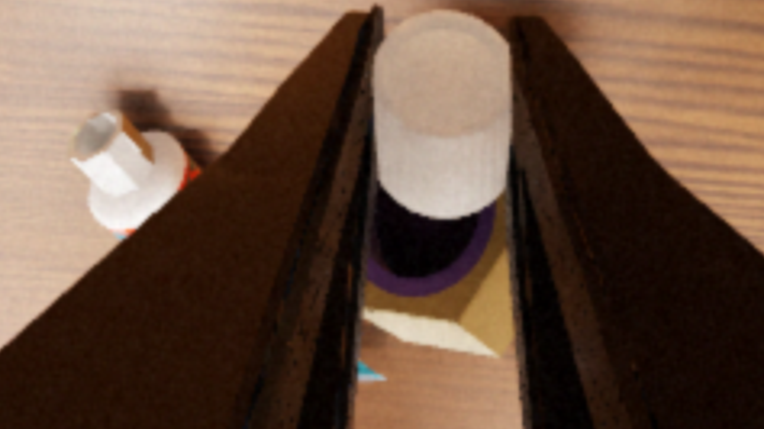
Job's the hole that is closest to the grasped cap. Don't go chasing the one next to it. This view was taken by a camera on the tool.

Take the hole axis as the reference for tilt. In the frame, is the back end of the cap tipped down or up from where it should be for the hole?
up

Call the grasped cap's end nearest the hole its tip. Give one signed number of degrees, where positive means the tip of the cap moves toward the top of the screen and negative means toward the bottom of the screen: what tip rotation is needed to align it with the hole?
5

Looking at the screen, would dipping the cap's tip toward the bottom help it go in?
No

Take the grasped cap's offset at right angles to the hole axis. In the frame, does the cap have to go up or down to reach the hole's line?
It has to go down in the frame.

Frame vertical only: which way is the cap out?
Toward the top

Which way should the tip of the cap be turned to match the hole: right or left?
Right

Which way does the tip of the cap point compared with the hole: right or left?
Left

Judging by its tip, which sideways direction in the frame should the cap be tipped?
Right

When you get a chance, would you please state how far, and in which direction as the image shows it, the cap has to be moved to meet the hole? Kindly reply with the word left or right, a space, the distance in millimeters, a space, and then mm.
left 9.2 mm

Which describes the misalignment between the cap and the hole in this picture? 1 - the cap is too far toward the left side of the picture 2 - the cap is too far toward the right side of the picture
2
